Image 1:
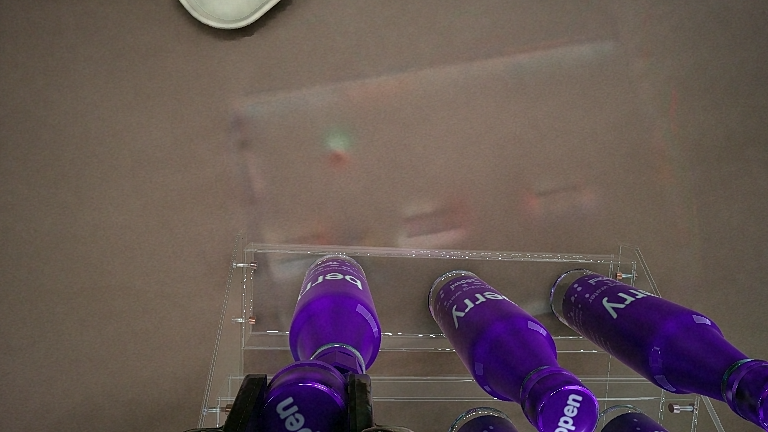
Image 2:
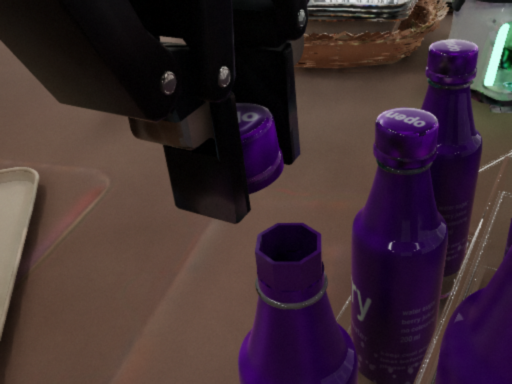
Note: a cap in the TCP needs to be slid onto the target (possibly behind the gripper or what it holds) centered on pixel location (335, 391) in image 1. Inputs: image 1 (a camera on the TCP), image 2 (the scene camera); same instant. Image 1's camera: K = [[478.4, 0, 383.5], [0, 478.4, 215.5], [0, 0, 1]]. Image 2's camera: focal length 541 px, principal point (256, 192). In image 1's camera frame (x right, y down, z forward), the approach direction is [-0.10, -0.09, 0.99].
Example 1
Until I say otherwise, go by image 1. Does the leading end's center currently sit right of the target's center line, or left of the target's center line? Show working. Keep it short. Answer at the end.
Leading end at (308, 403), target at (335, 391)
Gap along the axis ≈ 31.8 mm
Pushed straight on, it lands at (312, 364)
Its miss has a component of 24.8 px left
Scale that way ≈ 2.52 px/mm
Offset = 24.8 / 2.52 = 9.8 mm
So: left

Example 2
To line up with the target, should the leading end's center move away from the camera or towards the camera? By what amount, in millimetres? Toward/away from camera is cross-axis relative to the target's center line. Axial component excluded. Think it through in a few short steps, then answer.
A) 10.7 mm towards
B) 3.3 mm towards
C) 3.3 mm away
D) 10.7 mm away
Image 1: leading end at (308, 403), target at (335, 391)
Image 2: leading end at (237, 171), target at (288, 242)
Let g be the gap along the axis, d the offset away from image 1's camera, and s the offset to the right in image 1
s ≈ -9.8 mm
In image 1 it looks 3.5 mm out along the axis: 0.43 g + 0.9 d + 0.05 s = 3.5
In image 2 it looks 22.8 mm out along the axis: 0.78 g - 0.32 d + 0.54 s = 22.8
Solving: g = 31.6 mm, d = -10.7 mm
So: D

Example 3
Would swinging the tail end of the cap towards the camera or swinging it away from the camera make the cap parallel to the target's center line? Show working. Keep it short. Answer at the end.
If it were straight, the cap would be seen about 27° from end-on
It's seen about 22° from end-on
Its tail end leans 27 - 22 = 5° towards the camera, so its leading end points away from the camera
So: away
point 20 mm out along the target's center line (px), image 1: (336, 416)
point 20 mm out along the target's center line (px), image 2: (285, 194)
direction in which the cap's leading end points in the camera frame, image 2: [0.18, 0.83, 0.53]
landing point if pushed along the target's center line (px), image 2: (247, 250)

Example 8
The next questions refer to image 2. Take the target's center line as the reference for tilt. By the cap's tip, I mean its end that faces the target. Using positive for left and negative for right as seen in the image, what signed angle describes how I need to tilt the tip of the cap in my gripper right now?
5°
